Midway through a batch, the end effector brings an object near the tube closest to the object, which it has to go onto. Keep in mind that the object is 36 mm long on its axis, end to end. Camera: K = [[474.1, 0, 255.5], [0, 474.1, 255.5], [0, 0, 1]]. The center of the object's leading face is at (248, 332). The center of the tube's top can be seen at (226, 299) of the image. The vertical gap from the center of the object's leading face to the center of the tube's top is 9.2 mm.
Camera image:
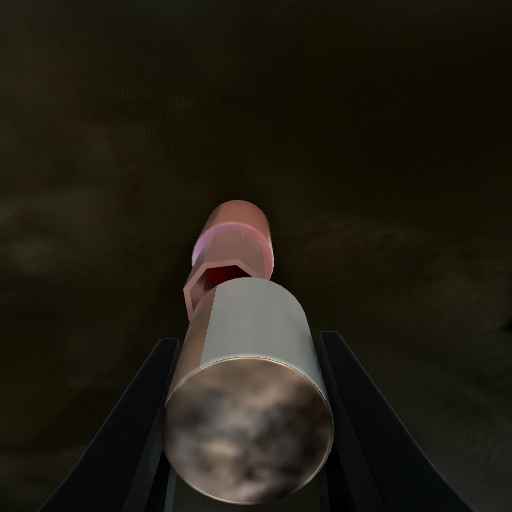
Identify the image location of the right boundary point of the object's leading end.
(307, 336)
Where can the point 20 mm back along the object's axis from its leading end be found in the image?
(248, 379)
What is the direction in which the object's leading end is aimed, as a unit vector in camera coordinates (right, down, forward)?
[-0.01, -0.27, 0.96]
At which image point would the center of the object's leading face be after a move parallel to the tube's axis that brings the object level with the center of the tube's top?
(249, 316)
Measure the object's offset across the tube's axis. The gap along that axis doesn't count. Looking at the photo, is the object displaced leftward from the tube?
No
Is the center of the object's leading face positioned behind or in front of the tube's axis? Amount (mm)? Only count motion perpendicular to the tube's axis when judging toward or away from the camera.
3.6 mm behind
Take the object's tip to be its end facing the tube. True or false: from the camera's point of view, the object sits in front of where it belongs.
False
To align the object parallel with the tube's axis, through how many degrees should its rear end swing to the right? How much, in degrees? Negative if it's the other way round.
0
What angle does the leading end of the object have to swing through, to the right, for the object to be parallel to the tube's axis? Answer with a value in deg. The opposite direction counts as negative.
0
